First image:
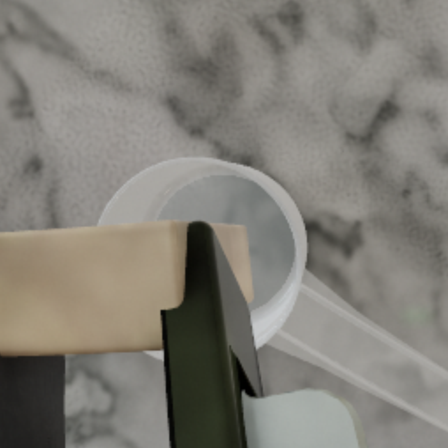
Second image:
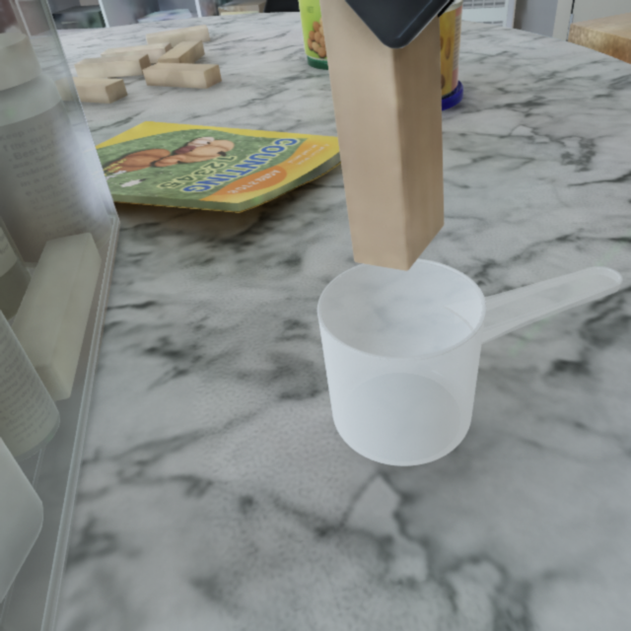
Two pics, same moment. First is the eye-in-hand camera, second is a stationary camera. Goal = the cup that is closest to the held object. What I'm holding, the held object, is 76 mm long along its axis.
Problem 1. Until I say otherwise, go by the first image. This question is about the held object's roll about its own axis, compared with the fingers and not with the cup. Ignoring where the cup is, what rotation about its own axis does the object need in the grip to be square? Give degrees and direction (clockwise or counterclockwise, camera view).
8° counterclockwise
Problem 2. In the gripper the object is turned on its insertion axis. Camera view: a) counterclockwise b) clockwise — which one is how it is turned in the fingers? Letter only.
b
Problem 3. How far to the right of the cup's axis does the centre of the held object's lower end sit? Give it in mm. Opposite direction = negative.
2
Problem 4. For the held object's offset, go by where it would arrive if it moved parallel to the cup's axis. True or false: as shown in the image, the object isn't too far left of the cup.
True
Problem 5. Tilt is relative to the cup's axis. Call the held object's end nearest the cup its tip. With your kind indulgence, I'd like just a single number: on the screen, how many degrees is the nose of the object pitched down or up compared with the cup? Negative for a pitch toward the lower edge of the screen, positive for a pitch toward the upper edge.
-4°
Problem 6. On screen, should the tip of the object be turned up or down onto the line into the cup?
up
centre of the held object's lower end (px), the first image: x=188, y=269
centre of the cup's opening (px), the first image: x=194, y=263
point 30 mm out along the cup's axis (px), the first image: x=168, y=278
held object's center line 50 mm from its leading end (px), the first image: x=129, y=281
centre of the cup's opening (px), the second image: x=399, y=302
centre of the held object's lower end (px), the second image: x=400, y=244
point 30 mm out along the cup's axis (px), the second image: x=398, y=206
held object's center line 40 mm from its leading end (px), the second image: x=388, y=87
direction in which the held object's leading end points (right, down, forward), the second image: [0.16, 0.80, 0.58]
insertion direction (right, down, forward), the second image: [0.10, 0.78, 0.61]
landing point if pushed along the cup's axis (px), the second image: x=400, y=298
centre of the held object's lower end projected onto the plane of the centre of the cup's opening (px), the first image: x=202, y=260
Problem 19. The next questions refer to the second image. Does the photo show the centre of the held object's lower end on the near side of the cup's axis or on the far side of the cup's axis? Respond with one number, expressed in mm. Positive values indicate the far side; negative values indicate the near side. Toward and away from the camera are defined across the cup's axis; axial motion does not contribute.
2
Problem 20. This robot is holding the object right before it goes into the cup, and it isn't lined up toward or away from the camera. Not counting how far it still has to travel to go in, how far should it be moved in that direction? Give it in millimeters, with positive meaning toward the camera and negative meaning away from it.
+2 mm
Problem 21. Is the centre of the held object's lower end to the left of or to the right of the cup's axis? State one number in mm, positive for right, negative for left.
0
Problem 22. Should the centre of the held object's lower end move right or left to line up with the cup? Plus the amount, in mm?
0 mm
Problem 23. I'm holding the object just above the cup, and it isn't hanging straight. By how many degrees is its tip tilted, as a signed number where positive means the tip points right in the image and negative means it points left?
3°
